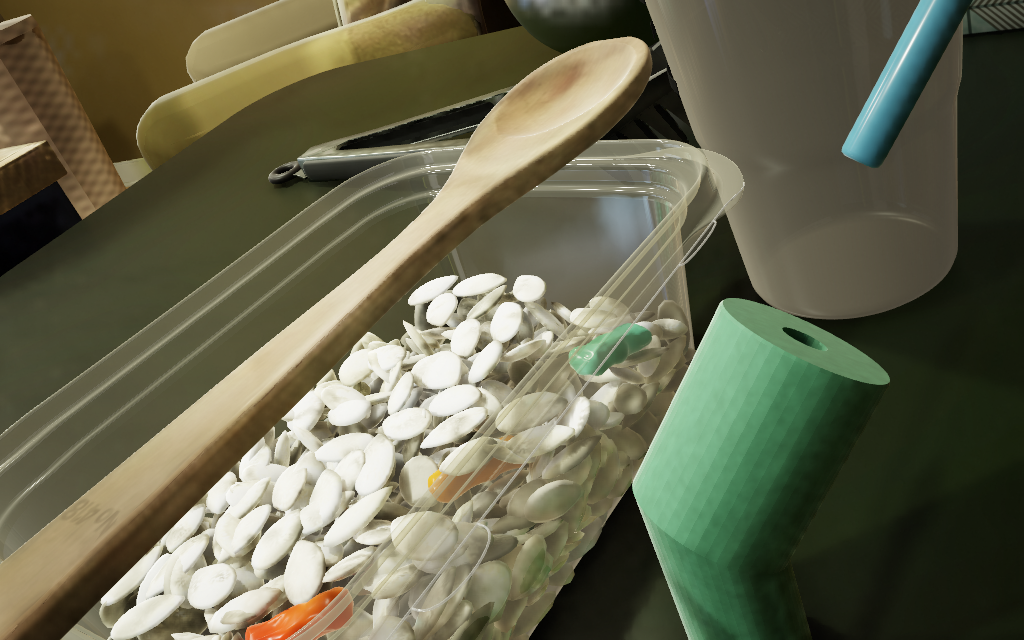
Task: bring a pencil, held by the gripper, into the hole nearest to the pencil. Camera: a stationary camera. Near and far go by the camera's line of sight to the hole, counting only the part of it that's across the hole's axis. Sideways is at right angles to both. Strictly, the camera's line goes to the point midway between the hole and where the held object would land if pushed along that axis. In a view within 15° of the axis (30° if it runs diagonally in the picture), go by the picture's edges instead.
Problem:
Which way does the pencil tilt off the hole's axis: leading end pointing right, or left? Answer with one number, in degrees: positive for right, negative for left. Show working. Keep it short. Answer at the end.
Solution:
Leading end at [858, 162]
20 mm back along its center line: [923, 42]
If it were straight, that would be at [920, 41]
The difference has a component of 3.1 px right
At about 6.72 px/mm, that's 3.1 / 6.72 = 0.5 mm
Its rear end leans asin(0.5 / 20) = 1° that way, so its leading end points left
=> -1

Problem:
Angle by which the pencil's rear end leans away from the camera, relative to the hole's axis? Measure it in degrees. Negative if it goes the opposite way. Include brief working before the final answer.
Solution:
If it were straight, the pencil would be seen about 89° from end-on
It's seen about 88° from end-on
Its rear end leans 89 - 88 = 1° toward the camera, so its leading end points away from the camera
=> -1

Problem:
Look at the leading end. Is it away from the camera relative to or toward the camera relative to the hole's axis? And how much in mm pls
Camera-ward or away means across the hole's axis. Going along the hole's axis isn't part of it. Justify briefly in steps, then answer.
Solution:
Leading end at [858, 162], hole at [804, 338]
Gap along the axis ≈ 30.5 mm
Pushed straight in, it lands at [773, 327]
Its miss has a component of 3.3 px toward the camera
Scale that way ≈ 1.19 px/mm
Offset = 3.3 / 1.19 = 2.8 mm
=> 2.8 mm toward

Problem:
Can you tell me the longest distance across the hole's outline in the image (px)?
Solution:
50

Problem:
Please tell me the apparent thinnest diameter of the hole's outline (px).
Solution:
10

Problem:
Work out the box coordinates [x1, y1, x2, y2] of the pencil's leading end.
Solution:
[838, 153, 878, 171]

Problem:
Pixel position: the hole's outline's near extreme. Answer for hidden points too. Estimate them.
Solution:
[802, 343]

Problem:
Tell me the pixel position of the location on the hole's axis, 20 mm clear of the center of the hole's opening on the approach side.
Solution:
[860, 233]

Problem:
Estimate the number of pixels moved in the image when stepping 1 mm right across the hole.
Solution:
6.0

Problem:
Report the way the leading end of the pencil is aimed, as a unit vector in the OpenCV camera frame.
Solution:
[-0.38, 0.87, 0.33]
